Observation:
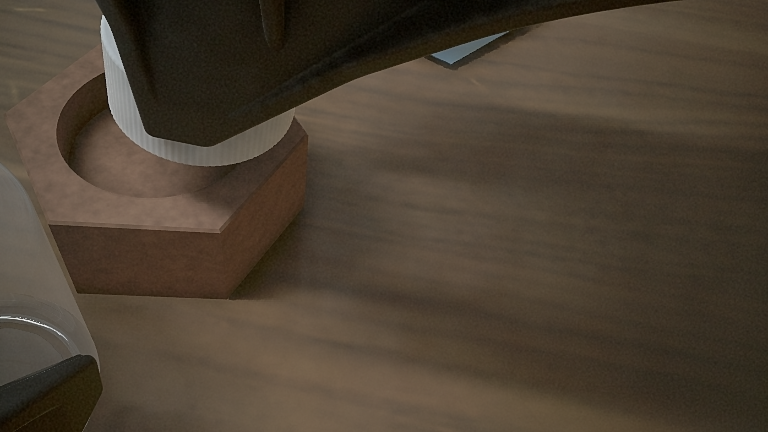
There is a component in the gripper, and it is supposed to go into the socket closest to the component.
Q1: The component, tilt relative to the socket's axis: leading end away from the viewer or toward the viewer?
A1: away

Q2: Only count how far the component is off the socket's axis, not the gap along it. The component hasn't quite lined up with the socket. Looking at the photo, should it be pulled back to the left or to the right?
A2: It should be pulled back to the left.

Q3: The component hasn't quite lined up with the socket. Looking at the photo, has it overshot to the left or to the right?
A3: It has overshot to the right.

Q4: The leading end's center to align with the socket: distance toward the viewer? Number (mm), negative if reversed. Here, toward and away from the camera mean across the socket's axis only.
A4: -7.4

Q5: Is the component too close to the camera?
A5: Yes.

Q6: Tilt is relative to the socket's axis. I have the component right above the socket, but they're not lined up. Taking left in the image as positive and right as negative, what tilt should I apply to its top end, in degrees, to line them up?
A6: 5°

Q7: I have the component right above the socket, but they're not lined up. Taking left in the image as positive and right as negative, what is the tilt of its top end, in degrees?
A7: -5°

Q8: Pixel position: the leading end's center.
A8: (204, 97)

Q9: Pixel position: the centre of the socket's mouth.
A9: (159, 123)

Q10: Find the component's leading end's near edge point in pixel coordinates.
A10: (215, 166)

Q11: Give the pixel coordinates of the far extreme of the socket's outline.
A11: (152, 60)

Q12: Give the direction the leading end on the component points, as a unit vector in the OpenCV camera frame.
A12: [-0.22, 0.58, 0.78]

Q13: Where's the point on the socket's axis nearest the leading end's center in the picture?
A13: (151, 77)
